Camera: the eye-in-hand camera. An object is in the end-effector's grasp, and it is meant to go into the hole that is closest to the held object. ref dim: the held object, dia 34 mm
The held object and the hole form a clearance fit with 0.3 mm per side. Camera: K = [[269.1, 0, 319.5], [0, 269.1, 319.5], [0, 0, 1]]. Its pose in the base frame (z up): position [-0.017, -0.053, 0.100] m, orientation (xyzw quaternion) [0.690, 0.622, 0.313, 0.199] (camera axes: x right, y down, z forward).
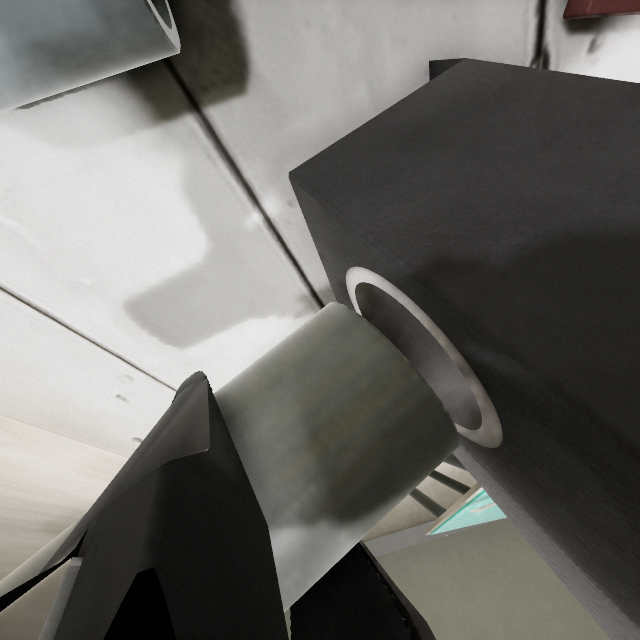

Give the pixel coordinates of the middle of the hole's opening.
(406, 353)

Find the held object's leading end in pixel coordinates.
(385, 370)

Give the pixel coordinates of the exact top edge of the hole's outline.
(354, 290)

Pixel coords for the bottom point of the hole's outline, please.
(469, 429)

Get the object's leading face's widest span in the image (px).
192 px

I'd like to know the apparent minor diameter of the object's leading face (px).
39 px

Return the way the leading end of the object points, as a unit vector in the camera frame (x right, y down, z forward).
[0.78, -0.61, 0.13]

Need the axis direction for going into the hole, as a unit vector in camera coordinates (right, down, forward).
[0.81, -0.57, 0.08]

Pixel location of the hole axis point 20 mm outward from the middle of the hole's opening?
(326, 413)

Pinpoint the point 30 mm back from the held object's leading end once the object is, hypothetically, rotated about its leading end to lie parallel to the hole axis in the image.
(257, 464)

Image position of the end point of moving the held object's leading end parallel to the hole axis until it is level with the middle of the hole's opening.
(408, 352)

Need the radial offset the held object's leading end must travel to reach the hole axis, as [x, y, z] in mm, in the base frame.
[1.4, 0.3, -0.9]

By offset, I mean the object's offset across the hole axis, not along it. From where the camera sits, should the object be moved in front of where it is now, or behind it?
behind

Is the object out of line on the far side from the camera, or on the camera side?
On the camera side, 2 mm.

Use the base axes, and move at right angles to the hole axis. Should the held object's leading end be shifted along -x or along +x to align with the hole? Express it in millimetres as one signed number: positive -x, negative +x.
-1

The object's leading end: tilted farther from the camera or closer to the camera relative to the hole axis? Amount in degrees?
Farther, 2.2°

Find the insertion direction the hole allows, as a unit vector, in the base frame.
[-0.34, 0.89, -0.29]

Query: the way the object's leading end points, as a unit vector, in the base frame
[-0.34, 0.87, -0.36]

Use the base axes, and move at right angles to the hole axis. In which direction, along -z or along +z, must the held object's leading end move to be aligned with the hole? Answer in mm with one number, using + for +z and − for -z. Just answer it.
-1
